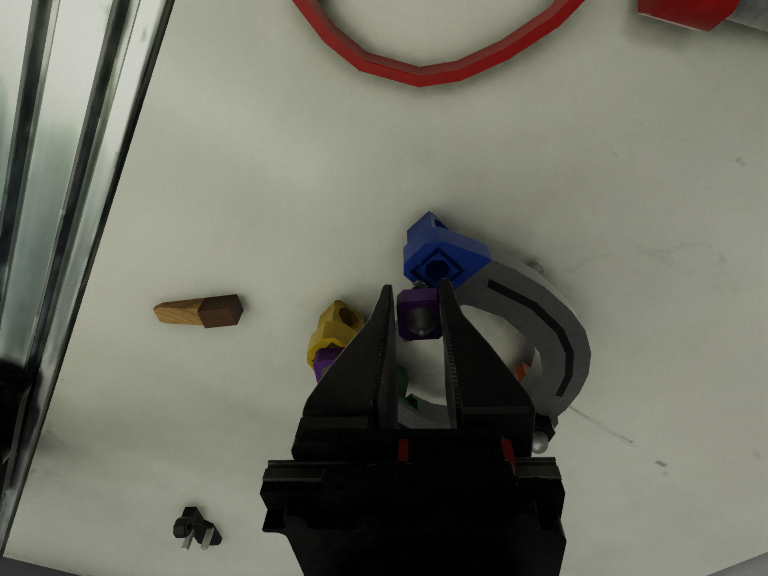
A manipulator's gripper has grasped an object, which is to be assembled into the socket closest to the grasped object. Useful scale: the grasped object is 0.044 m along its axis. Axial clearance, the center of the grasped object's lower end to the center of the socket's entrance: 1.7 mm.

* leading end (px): (419, 283)
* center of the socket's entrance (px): (437, 271)
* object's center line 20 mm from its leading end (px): (420, 304)
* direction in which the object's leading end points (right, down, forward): [0.04, -0.49, 0.87]
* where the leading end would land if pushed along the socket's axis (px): (418, 282)
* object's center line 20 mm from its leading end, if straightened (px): (421, 307)
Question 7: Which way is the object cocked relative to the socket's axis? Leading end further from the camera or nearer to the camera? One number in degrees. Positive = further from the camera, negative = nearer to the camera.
5.2
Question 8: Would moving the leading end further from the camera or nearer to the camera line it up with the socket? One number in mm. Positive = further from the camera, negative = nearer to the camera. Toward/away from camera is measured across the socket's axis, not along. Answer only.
-5
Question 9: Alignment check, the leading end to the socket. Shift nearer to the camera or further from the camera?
nearer
